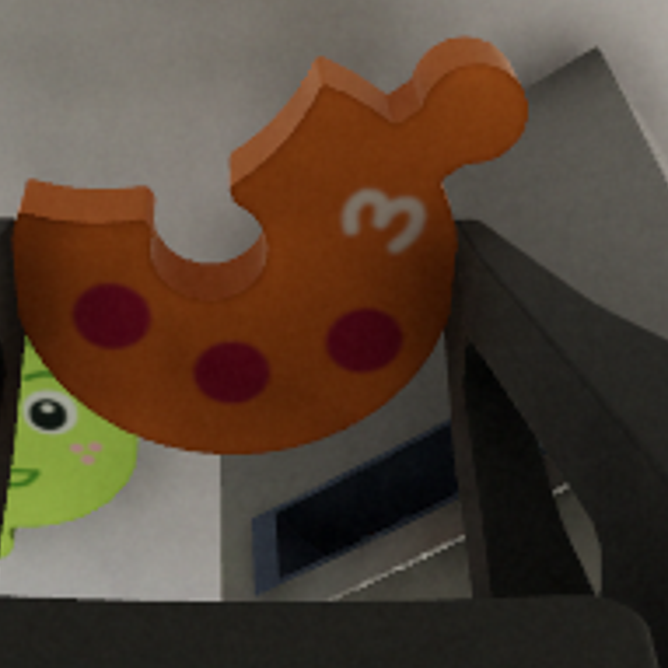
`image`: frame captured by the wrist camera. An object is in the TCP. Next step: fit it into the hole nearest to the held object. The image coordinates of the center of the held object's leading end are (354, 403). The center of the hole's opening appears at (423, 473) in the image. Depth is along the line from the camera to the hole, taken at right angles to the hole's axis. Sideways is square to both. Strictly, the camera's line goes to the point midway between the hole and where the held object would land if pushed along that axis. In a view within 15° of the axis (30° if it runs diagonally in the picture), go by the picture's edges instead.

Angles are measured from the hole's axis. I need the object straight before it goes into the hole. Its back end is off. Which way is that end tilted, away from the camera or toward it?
Away from the camera.

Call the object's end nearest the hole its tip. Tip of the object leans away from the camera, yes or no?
No

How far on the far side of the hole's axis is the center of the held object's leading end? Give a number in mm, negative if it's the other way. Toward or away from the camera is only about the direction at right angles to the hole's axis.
-0.1

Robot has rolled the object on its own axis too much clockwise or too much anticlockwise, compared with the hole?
anticlockwise
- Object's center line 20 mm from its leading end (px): (257, 288)
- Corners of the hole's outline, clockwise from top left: (275, 512), (570, 359), (591, 424), (278, 579)
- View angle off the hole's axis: 47.9 deg
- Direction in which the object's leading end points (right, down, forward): [0.58, 0.72, 0.38]
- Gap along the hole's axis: 16.1 mm
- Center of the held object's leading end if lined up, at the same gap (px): (355, 401)
